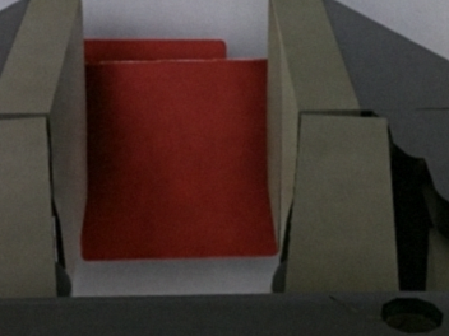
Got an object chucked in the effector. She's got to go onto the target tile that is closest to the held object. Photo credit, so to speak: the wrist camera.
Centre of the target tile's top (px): (140,125)
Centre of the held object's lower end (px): (178,157)
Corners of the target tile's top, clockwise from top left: (54,37), (227,38), (227,214), (49,214)
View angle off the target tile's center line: 3°
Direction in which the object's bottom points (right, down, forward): [-0.03, 0.05, 1.00]
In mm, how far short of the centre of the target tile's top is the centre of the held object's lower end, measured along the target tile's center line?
Hard to tell from nearly end-on: roughly 10 to 28 mm. A side view would help.
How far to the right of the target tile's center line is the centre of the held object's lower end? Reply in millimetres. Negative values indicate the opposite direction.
+5.7
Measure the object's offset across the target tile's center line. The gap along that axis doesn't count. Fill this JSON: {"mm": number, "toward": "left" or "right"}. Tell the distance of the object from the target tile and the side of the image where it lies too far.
{"mm": 5.7, "toward": "right"}
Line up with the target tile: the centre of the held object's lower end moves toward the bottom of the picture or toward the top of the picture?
Up
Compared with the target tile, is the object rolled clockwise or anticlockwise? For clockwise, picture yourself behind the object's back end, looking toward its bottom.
Anticlockwise
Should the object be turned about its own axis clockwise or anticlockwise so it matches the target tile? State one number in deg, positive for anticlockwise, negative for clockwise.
-2
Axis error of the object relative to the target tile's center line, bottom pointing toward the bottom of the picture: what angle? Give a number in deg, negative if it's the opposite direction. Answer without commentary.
-7
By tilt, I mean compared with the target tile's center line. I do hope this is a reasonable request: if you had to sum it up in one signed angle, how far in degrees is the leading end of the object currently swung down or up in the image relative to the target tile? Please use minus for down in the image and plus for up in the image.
+7°
